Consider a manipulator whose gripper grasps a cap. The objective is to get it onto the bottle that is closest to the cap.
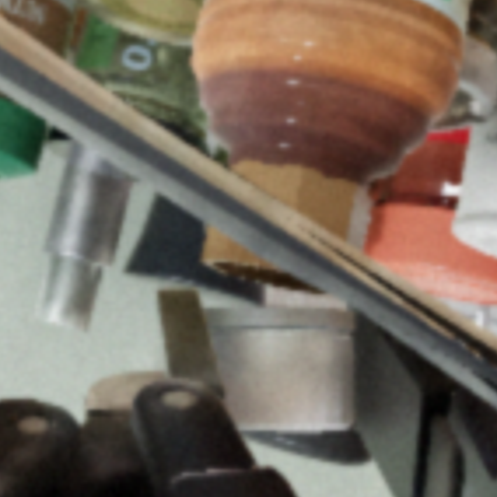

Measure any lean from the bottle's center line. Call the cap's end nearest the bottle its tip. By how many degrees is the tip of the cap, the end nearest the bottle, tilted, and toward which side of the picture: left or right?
13° to the left

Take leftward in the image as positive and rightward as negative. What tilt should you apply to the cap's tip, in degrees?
-13°

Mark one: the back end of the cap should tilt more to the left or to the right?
left
